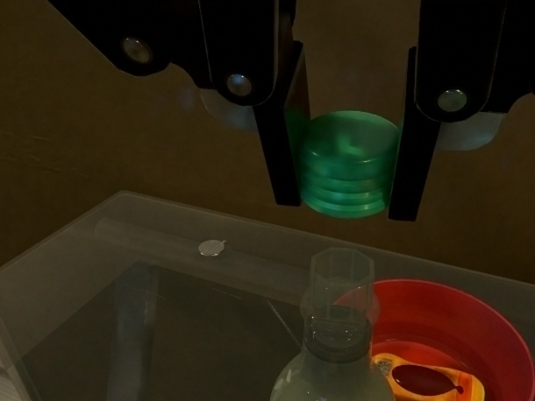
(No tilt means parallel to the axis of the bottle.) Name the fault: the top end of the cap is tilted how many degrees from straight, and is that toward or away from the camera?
8 degrees toward the camera
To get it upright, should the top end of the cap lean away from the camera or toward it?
away
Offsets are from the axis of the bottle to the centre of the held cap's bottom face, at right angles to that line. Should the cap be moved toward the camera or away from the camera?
away from the camera
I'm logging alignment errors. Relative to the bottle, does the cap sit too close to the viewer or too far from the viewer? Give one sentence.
It sits too close to the viewer.
